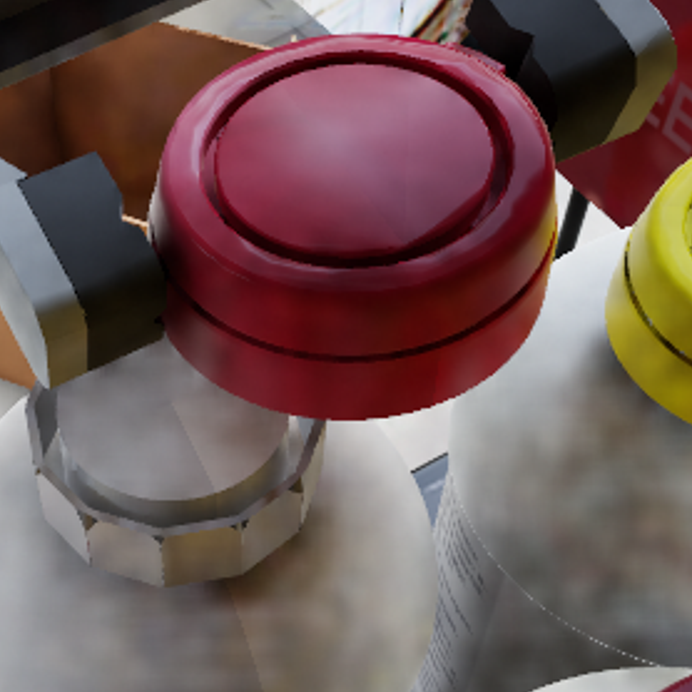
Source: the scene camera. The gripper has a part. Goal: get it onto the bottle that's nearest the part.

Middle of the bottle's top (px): [171, 403]
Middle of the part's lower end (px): [348, 263]
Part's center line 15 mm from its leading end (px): [356, 170]
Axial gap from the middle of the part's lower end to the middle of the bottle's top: 26.4 mm
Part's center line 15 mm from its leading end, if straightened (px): [358, 170]
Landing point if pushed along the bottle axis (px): [333, 398]
